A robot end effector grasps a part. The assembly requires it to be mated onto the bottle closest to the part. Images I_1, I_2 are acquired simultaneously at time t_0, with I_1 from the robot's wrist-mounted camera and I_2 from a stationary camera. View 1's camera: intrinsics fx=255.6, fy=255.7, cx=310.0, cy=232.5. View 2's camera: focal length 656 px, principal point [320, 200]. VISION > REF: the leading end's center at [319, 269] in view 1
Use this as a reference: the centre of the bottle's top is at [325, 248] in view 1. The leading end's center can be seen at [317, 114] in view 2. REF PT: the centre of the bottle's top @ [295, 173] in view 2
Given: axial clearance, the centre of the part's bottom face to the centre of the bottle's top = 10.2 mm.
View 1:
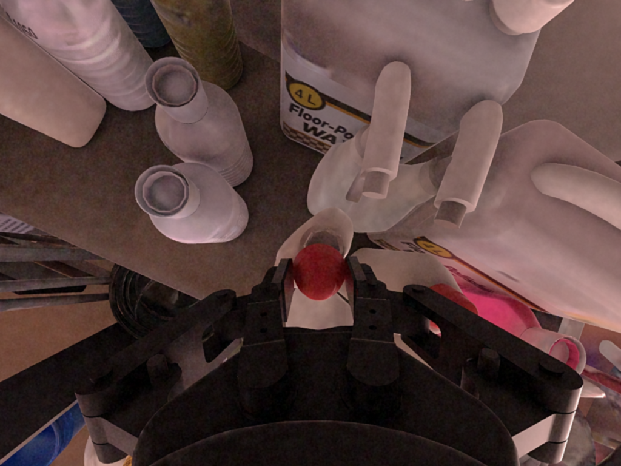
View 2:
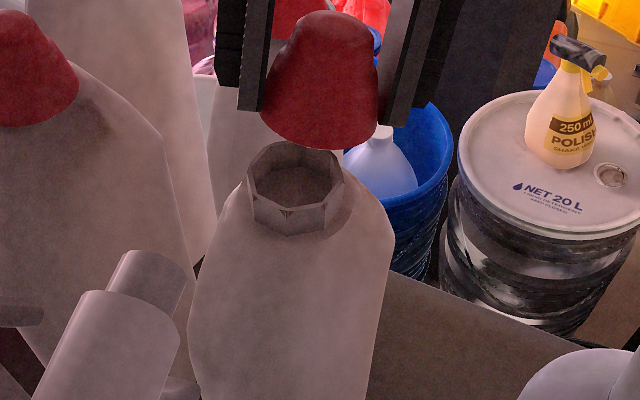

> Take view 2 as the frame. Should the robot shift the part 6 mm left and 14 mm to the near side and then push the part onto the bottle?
Not yet. Tilt the part's rear end 10° left and 8° to the near side, pivoting on its leading end. Then make that move, and slide it straight on.
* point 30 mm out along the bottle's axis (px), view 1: [334, 249]
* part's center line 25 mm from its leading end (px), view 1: [318, 281]
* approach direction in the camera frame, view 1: [-0.12, 0.03, 0.99]
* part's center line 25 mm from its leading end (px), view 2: [334, 36]
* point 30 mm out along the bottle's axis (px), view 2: [293, 93]
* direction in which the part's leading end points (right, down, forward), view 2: [-0.18, 0.73, 0.66]
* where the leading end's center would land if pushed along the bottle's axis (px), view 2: [316, 139]
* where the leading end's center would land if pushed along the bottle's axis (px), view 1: [316, 268]
